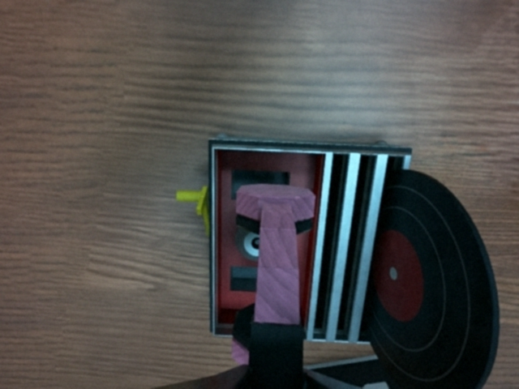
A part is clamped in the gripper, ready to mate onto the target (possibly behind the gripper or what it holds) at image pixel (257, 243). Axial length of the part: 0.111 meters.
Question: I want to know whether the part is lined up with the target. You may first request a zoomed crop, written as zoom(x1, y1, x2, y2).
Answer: zoom(130, 150, 360, 380)
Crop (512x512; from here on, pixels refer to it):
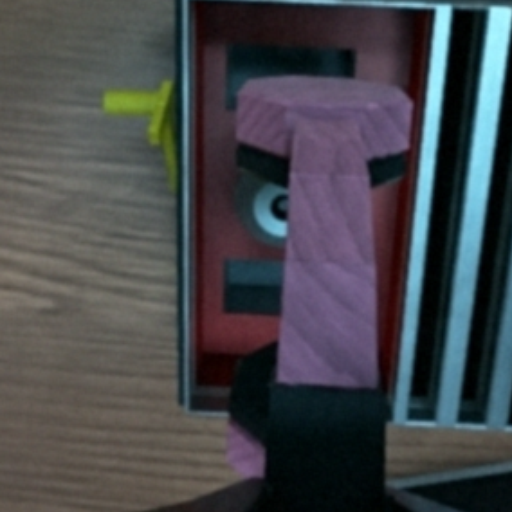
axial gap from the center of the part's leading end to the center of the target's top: 20.9 mm
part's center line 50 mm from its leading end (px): (314, 332)
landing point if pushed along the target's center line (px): (311, 214)
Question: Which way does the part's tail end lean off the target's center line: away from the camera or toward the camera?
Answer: toward
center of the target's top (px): (284, 208)
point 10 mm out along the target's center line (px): (284, 220)
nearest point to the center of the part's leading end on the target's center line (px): (282, 236)
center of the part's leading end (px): (312, 243)
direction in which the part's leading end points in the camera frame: [0.03, -0.17, 0.98]
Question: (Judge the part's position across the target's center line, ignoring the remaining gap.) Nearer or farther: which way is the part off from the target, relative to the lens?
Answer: Farther
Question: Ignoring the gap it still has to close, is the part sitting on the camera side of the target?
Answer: No
